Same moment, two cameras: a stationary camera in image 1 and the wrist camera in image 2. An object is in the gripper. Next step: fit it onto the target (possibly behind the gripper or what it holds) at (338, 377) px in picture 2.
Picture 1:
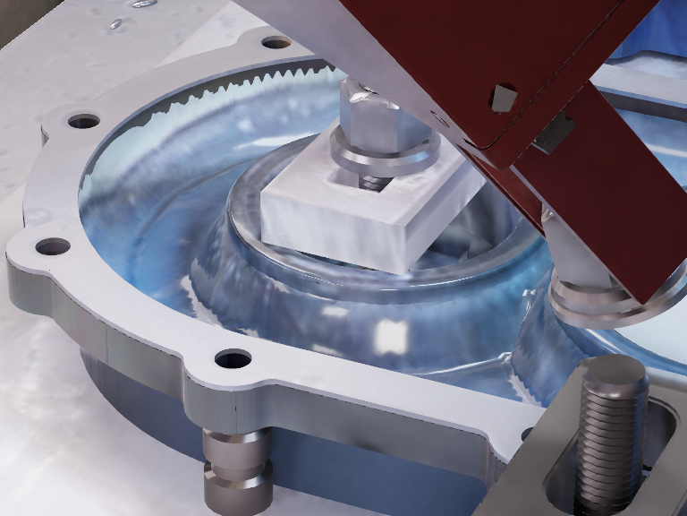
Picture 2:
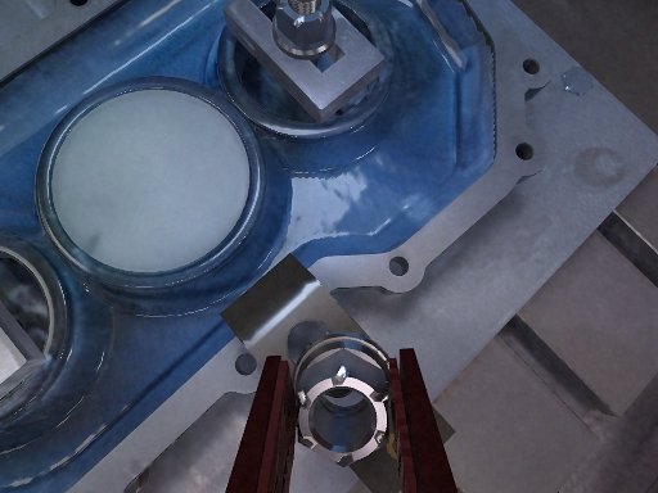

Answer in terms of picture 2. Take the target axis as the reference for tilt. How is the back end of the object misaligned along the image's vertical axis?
Tilted down
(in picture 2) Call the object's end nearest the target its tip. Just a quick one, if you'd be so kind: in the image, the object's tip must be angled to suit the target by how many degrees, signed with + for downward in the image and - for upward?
+16°
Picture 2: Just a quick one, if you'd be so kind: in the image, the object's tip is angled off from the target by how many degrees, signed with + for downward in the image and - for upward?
-16°
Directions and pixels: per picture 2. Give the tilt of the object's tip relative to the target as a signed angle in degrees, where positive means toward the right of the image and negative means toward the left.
+7°
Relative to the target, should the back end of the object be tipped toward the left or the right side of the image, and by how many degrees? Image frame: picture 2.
Toward the right side, 7 degrees
